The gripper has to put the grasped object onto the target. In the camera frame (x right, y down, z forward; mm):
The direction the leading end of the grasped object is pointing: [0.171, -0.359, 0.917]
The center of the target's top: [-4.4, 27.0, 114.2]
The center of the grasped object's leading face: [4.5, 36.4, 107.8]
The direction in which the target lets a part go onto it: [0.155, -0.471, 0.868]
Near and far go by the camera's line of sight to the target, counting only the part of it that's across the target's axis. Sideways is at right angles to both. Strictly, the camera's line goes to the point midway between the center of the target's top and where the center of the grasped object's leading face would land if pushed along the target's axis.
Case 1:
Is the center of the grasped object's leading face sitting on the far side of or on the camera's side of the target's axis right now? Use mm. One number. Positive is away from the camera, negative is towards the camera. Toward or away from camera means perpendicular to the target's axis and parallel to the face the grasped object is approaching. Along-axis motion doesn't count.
+4
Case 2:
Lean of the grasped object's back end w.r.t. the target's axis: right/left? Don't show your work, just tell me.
left
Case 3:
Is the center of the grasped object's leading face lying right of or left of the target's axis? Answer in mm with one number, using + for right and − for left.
+11
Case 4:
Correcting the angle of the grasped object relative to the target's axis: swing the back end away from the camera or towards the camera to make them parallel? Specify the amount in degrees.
away, 7 degrees
